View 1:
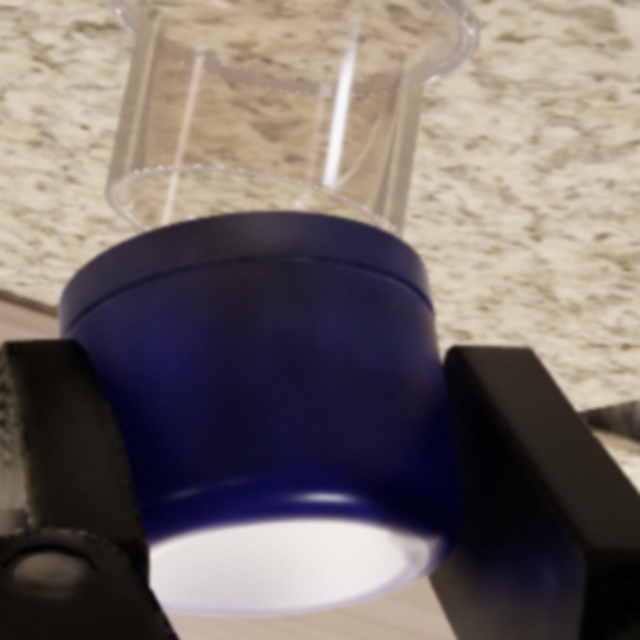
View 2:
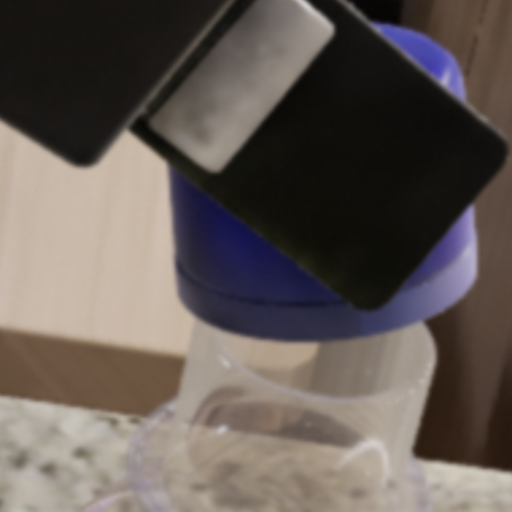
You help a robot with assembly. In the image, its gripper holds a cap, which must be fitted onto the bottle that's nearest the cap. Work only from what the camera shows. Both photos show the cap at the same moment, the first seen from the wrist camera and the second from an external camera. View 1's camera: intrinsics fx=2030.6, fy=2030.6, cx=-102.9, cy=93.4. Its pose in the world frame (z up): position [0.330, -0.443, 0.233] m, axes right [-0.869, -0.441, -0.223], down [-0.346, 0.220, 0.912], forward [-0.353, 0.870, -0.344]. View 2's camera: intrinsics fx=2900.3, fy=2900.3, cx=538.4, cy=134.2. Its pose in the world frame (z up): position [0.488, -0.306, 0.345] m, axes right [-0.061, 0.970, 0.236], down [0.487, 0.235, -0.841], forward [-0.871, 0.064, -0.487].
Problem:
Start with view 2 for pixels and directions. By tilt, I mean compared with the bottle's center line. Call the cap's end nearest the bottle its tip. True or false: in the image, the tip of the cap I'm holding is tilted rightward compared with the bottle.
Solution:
True
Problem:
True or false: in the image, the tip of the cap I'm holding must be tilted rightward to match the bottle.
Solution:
False
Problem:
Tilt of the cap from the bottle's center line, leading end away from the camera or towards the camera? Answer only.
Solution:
towards
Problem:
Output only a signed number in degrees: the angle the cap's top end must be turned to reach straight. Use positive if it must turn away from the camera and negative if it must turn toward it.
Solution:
-7
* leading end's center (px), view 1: (240, 296)
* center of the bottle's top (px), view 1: (251, 219)
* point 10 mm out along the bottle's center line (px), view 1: (231, 331)
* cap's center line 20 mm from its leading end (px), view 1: (268, 525)
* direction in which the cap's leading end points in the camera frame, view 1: [-0.02, -0.85, 0.53]
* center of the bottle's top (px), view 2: (316, 334)
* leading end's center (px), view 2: (327, 277)
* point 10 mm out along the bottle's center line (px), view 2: (336, 254)
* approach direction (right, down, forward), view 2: [-0.24, 0.84, 0.49]
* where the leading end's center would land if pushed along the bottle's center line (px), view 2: (314, 332)
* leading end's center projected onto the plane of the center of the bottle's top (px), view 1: (254, 219)
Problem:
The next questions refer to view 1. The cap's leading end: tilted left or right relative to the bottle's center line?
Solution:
left
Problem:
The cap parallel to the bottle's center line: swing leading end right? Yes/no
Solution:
yes
